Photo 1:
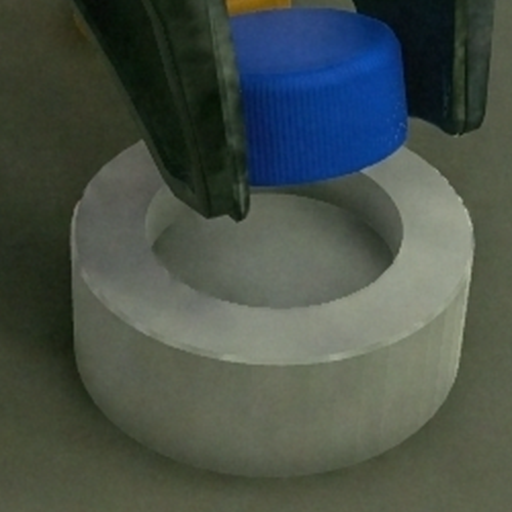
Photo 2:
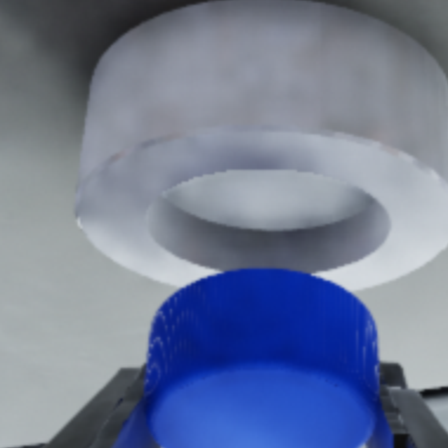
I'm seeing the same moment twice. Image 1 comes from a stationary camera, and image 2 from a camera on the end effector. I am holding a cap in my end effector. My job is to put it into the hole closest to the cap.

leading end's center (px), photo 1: (288, 138)
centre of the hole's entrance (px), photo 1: (275, 223)
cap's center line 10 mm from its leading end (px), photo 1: (281, 65)
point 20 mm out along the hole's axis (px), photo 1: (281, 100)
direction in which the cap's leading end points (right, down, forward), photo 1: [0.06, 0.94, 0.33]
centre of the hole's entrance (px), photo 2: (269, 228)
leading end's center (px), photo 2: (264, 339)
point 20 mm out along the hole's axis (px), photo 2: (264, 363)
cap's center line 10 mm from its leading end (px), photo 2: (262, 403)
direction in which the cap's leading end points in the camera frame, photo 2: [-0.03, -0.70, 0.71]
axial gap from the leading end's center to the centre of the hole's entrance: 0.0158 m
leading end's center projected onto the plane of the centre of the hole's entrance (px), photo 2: (267, 235)
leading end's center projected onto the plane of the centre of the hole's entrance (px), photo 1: (283, 234)

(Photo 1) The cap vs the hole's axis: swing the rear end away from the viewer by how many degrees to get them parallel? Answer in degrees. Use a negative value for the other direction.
-13.7

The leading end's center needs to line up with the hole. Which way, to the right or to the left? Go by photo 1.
left

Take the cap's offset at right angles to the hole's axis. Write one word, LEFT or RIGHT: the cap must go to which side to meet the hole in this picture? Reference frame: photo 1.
LEFT

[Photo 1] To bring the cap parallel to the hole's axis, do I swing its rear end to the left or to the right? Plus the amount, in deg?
7.9 degrees right

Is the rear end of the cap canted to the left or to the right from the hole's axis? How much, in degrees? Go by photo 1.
7.9 degrees left

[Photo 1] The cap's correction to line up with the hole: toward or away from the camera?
Away

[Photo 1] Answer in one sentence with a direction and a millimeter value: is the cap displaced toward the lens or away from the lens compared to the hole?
It is displaced 2.3 mm toward the lens.

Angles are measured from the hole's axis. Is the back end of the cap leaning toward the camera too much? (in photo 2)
Yes

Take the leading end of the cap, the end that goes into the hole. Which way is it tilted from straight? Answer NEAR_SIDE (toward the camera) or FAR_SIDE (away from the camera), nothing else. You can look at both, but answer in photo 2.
FAR_SIDE
